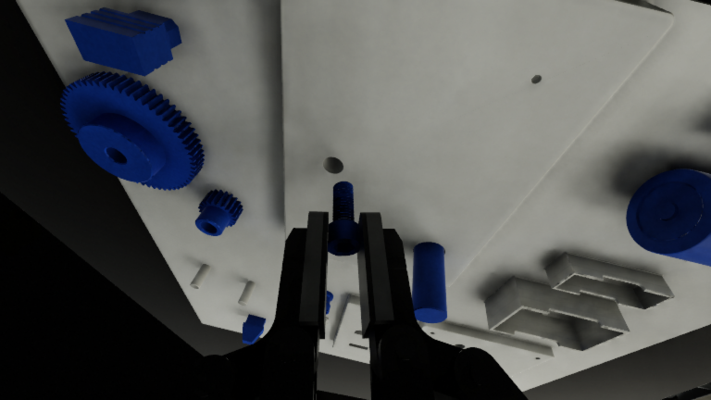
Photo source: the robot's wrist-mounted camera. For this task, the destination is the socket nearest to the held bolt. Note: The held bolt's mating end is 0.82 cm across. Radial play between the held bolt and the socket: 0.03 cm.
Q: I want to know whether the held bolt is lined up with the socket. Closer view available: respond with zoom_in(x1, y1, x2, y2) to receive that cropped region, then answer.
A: zoom_in(270, 120, 420, 270)
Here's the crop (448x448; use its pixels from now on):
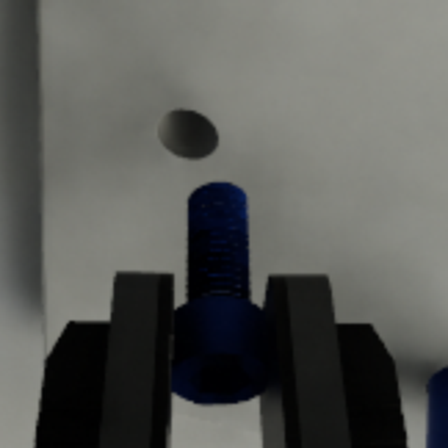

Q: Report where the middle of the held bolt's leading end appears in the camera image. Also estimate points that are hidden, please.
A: (217, 200)

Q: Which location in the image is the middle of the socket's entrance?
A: (187, 135)

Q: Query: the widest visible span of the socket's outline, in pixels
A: 62 px

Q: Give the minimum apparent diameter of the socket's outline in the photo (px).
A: 46 px

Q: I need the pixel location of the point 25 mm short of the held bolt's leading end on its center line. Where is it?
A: (219, 357)

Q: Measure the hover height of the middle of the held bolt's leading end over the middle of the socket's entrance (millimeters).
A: 11 mm

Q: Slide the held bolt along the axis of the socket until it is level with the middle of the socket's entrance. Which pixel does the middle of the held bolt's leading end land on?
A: (232, 149)

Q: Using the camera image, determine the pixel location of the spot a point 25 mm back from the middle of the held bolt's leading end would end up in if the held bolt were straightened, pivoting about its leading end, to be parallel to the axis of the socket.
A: (175, 341)

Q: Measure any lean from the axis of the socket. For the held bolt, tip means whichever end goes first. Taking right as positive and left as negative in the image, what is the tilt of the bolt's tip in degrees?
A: -13°

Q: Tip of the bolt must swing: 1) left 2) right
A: 2
